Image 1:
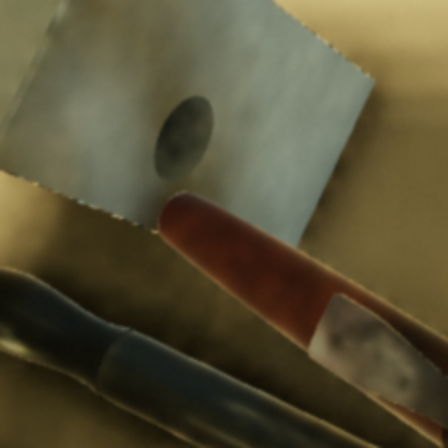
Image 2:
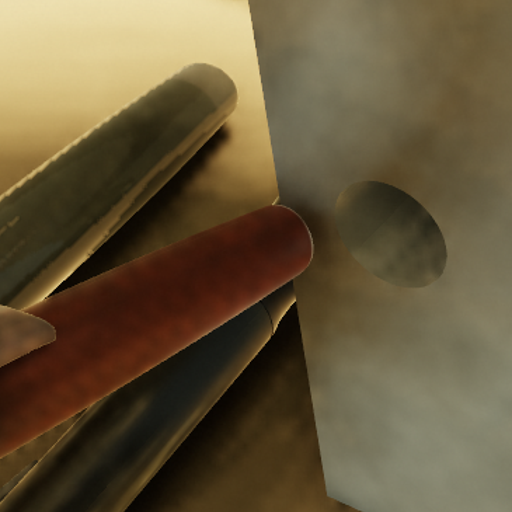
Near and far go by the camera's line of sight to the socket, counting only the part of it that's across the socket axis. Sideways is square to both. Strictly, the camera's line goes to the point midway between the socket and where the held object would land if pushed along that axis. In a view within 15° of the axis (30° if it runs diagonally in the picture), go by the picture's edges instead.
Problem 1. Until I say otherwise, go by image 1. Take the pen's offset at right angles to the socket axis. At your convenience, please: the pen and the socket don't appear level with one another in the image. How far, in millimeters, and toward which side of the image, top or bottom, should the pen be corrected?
Toward the top, 10 mm
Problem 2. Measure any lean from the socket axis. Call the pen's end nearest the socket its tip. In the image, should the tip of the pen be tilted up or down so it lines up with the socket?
down
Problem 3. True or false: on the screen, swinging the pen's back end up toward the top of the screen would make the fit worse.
False
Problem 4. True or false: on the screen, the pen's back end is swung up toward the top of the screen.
False
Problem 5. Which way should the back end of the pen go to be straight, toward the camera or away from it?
Away from the camera, by 13°.
